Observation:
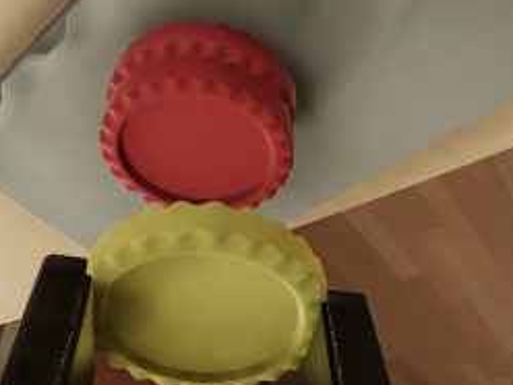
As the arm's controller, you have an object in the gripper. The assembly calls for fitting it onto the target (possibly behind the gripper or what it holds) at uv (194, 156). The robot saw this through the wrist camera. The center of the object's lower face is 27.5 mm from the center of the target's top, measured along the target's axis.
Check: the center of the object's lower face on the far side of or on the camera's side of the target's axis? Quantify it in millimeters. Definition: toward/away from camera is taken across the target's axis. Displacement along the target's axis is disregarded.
4.2 mm to the camera's side
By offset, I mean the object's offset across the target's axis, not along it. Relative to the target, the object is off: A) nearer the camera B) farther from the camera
A
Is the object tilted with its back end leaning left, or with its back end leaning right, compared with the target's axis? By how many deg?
4° right
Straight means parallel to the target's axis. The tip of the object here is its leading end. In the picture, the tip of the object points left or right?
left
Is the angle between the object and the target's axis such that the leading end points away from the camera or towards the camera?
away
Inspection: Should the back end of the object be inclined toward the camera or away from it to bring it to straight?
The back end should be inclined 9° away from the camera.
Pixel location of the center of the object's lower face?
(204, 290)
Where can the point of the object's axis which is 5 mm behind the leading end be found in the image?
(202, 319)
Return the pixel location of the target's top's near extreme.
(205, 81)
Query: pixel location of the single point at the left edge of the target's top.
(97, 139)
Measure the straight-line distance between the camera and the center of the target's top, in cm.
11.1 cm
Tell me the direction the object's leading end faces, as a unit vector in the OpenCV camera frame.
[0.02, -0.60, 0.80]
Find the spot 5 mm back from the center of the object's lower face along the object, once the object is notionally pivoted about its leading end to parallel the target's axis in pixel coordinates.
(199, 322)
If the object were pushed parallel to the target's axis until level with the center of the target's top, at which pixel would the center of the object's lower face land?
(226, 143)
